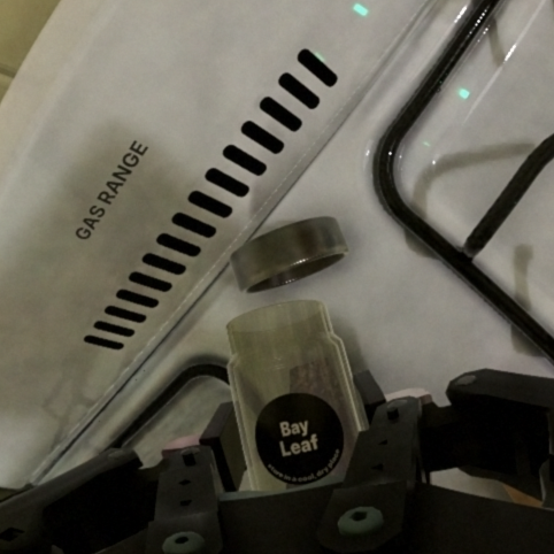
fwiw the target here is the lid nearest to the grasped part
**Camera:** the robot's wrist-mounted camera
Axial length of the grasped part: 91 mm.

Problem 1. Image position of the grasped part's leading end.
(275, 317)
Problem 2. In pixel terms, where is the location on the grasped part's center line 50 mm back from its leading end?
(307, 448)
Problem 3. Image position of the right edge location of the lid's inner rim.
(344, 255)
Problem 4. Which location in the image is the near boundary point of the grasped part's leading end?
(269, 304)
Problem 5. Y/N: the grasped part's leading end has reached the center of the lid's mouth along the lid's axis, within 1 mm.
no
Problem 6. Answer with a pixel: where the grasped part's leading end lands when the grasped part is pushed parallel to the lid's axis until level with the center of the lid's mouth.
(264, 286)
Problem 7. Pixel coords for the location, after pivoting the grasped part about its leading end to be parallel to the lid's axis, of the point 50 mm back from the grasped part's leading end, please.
(321, 439)
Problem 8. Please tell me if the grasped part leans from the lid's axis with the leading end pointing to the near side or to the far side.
far side
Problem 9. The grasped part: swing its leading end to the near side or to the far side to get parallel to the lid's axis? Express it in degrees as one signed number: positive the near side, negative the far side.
12.2
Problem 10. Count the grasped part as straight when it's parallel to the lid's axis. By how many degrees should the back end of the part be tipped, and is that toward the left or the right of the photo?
5.8°, toward the right.
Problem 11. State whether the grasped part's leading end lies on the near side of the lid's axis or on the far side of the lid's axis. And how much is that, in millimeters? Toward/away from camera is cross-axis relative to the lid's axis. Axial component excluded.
Unclear from this view: probably between 7 mm to the near side and 7 mm to the far side. A closer look or another angle would help.
